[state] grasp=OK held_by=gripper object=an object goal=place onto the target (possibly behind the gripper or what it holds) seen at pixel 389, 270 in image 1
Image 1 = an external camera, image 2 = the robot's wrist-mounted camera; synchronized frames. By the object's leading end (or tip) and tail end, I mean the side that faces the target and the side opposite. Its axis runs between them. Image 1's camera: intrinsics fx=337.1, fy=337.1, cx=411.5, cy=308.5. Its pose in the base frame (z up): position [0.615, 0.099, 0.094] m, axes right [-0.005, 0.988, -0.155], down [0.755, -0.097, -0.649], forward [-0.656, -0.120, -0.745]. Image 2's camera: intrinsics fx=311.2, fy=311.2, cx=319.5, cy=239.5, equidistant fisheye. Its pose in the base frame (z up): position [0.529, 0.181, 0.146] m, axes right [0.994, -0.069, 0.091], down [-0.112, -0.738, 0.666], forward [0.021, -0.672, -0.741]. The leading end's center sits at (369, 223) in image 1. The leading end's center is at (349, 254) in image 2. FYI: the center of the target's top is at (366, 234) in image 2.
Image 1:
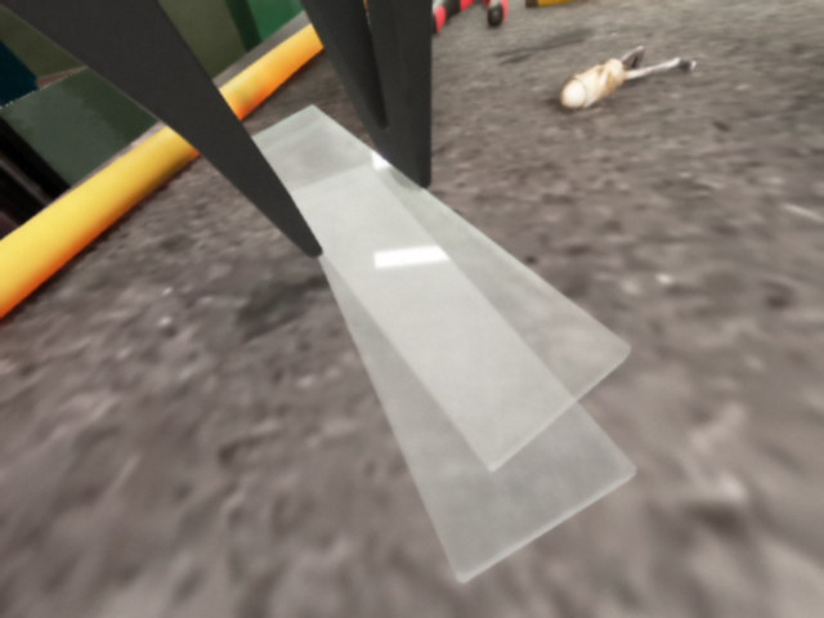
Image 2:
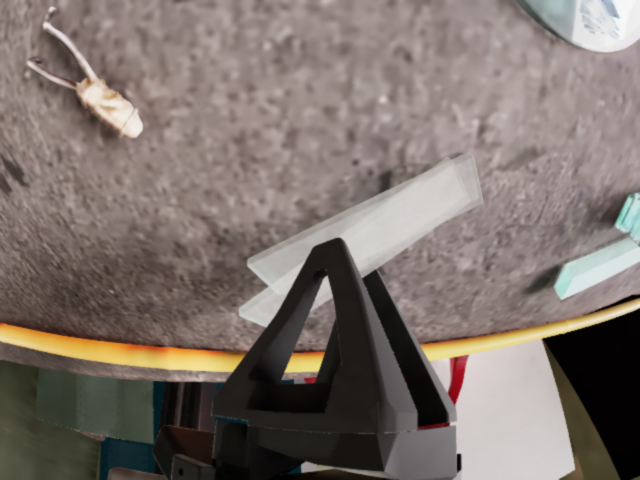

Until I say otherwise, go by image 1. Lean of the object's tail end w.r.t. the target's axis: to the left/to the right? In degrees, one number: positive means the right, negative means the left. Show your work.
Leading end at (369, 223)
10 mm back along its center line: (356, 190)
If it were straight, that would be at (358, 186)
The difference has a component of 3.3 px to the left
At about 4.47 px/mm, that's 3.3 / 4.47 = 0.7 mm
Its tail end leans asin(0.7 / 10) = 4° that way, so its leading end points to the right
So: -4
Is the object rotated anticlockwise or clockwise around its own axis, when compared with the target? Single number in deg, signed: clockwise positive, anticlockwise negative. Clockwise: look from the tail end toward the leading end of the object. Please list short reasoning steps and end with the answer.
Across its leading end, its midline runs from (321, 253) to (415, 194)
Matched to the target, that would run from (318, 248) to (419, 198)
So it's rolled about 9° anticlockwise
So: -9
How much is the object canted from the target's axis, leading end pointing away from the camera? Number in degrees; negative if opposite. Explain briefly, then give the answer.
If it were straight, the object would be seen about 57° from end-on
It's seen about 50° from end-on
Its tail end leans 57 - 50 = 7° nearer to the camera, so its leading end points further from the camera
So: 7
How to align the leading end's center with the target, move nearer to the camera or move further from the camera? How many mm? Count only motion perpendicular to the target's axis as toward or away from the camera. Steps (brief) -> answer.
Image 1: leading end at (369, 223), target at (389, 270)
Image 2: leading end at (349, 254), target at (366, 234)
Let g be the gap along the axis, d the offset away from image 1's camera, and s the offset to the right in image 1
s ≈ -1.5 mm
In image 1 it looks 12.6 mm out along the axis: 0.75 g + 0.66 d + 0.01 s = 12.6
In image 2 it looks -10.2 mm across the axis (right is positive): -1.0 d + 0.01 s = -10.2
Solving: g = 7.9 mm, d = 10.2 mm
So: Nearer, 10.2 mm
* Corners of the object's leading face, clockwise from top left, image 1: (247, 157), (319, 118), (624, 360), (491, 474)
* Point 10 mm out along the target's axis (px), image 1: (380, 238)
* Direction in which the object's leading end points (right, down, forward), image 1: [0.19, 0.53, 0.83]
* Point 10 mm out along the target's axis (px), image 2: (371, 249)
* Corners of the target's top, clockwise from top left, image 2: (245, 265), (474, 155), (484, 203), (279, 296)
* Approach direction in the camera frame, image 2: [-0.09, -0.67, 0.74]
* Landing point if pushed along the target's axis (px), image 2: (346, 243)
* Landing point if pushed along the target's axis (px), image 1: (377, 248)
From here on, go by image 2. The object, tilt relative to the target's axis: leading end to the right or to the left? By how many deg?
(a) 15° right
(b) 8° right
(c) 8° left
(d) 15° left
c
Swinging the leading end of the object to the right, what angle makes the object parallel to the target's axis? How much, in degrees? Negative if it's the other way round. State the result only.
8
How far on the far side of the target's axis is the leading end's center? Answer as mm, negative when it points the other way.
1.9
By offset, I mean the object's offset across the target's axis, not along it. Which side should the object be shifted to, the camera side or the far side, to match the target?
The camera side, 1.9 mm.
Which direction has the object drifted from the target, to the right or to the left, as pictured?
It has drifted to the left.
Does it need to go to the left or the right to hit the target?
right
